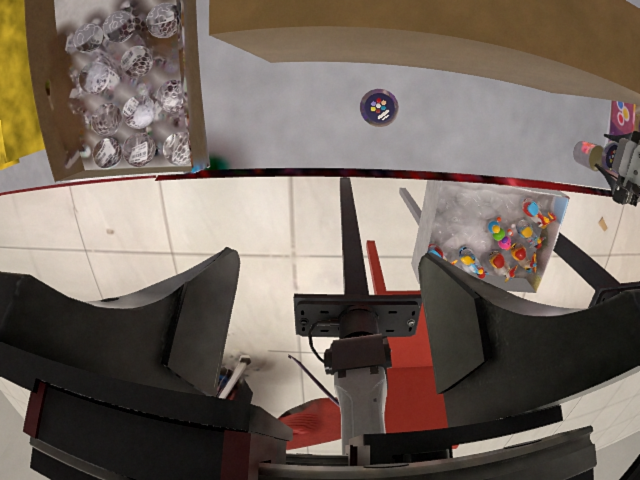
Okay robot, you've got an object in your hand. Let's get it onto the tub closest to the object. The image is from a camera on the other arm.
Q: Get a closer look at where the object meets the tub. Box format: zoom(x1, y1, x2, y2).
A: zoom(540, 80, 640, 180)
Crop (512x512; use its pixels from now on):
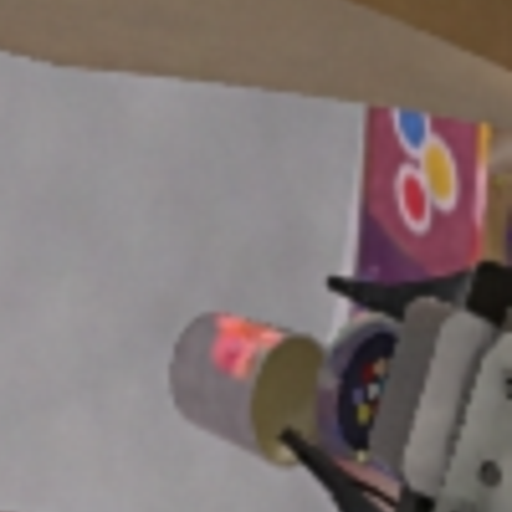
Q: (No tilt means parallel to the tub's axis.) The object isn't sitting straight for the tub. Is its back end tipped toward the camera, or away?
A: Away
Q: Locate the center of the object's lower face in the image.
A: (362, 387)
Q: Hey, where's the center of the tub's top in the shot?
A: (295, 402)
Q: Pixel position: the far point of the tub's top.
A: (321, 411)
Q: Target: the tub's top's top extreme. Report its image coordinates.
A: (304, 359)
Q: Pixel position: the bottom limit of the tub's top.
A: (284, 445)
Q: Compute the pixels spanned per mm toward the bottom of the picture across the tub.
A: 3.1
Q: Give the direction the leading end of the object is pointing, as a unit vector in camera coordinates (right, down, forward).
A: [-0.03, -0.50, 0.86]
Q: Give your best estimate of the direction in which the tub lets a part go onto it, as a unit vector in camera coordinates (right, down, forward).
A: [0.04, -0.43, 0.90]
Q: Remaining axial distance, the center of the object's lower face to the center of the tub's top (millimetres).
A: 28.8 mm
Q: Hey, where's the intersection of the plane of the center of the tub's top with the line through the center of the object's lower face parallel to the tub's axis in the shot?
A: (302, 365)
